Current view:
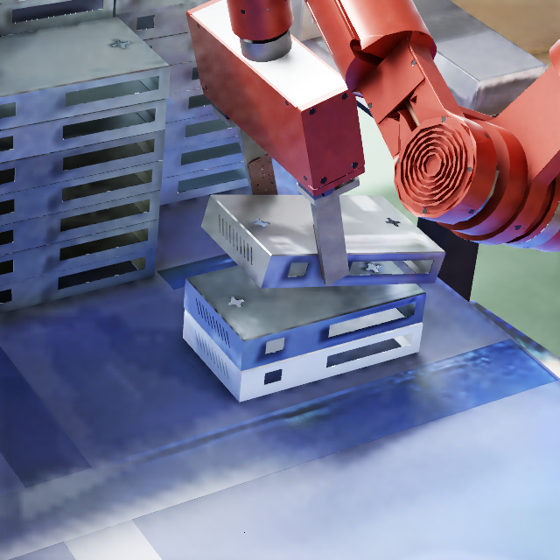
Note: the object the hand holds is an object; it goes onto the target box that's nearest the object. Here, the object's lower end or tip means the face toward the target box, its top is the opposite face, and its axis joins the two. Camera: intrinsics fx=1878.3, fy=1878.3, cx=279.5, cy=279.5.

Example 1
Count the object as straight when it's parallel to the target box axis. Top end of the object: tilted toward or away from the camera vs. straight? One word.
away

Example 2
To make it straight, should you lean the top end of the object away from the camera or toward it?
toward

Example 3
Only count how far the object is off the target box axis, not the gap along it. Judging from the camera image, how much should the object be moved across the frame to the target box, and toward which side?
7.2 mm toward the left

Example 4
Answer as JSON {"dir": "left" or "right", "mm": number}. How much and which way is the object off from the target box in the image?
{"dir": "right", "mm": 7.2}

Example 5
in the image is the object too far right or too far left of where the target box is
too far right

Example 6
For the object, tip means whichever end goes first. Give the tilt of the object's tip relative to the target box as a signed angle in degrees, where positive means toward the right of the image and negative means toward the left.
-11°
